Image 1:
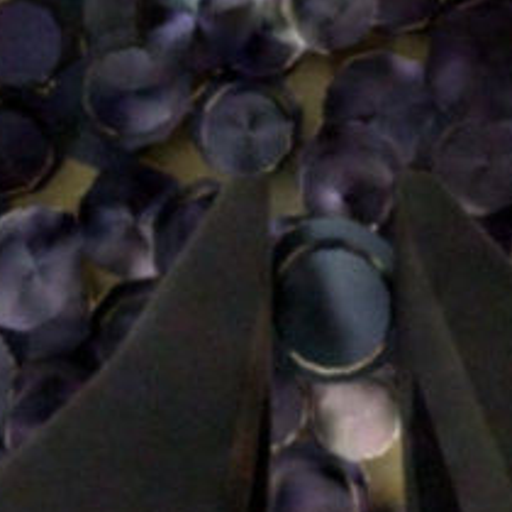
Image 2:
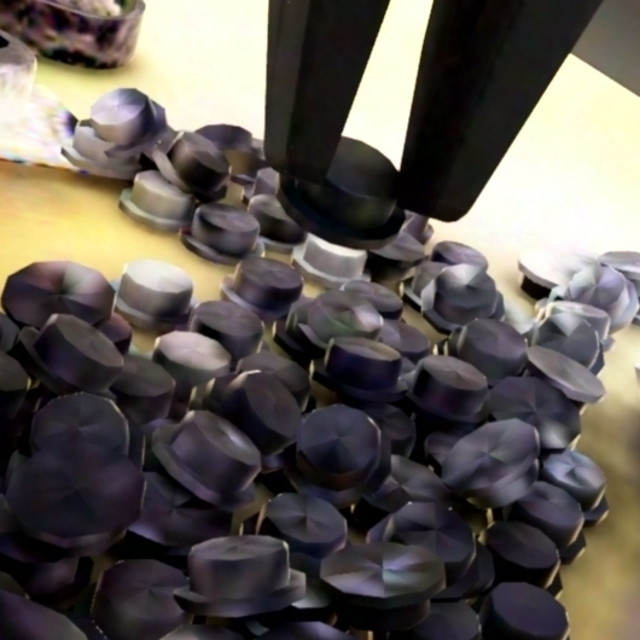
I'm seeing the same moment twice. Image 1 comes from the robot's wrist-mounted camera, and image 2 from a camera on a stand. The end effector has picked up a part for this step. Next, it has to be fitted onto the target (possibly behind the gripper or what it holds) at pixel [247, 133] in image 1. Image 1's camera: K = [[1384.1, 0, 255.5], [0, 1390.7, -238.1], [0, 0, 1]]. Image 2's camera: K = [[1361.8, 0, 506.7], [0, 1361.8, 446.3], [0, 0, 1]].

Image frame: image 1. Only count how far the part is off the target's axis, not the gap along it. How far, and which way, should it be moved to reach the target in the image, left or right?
5.4 mm left
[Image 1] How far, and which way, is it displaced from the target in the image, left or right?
5.4 mm right
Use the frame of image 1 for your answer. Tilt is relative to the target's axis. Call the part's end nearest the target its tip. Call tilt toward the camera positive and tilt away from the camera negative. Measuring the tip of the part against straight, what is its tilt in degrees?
-13°
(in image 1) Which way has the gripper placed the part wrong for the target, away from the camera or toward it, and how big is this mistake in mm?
Away from the camera, 4.1 mm.
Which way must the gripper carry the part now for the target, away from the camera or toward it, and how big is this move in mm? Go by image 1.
Toward the camera, 4.1 mm.
